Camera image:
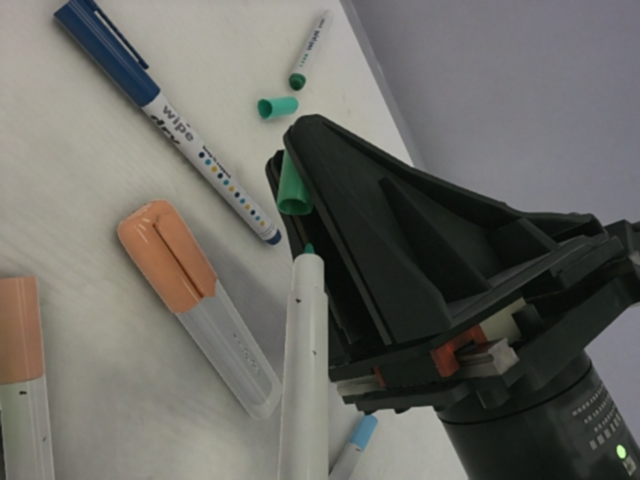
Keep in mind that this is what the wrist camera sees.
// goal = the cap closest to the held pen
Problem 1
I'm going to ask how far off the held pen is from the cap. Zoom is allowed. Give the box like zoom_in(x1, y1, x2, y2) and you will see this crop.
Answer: zoom_in(190, 170, 410, 390)
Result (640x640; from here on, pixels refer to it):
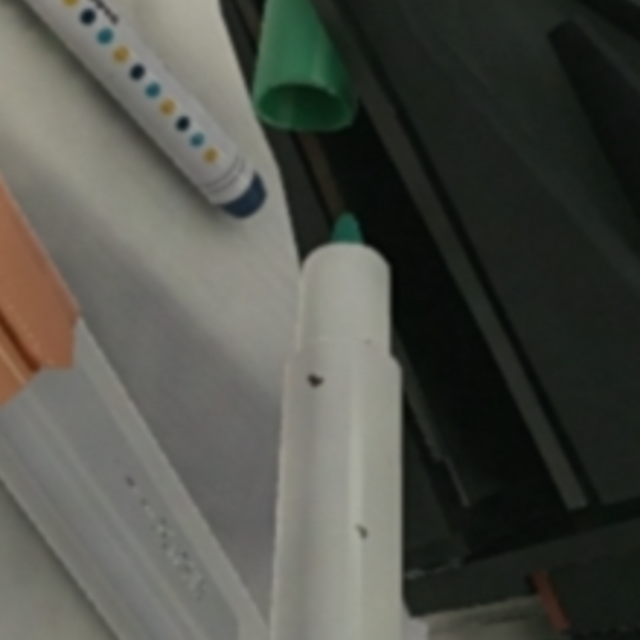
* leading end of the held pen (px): (346, 215)
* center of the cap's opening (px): (302, 107)
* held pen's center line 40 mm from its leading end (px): (337, 575)
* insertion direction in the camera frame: [0.08, -0.89, 0.45]
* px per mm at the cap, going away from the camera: 4.5
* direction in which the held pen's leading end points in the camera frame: [0.01, -0.83, 0.56]
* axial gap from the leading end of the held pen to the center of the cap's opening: 12.3 mm
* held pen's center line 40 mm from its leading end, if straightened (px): (309, 586)
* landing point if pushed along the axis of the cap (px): (356, 120)

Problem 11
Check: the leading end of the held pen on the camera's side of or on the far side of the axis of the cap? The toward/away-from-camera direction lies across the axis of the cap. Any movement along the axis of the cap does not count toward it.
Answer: far side

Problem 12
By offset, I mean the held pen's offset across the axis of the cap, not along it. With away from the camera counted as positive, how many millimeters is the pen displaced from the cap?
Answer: 1.6 mm

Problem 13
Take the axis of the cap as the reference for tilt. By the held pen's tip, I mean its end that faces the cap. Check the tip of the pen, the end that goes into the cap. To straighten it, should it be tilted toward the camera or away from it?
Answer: Toward the camera

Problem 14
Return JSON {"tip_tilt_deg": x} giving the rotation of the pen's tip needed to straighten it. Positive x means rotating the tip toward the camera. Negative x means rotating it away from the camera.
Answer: {"tip_tilt_deg": 7}

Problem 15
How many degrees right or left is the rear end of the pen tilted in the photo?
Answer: 3° right.
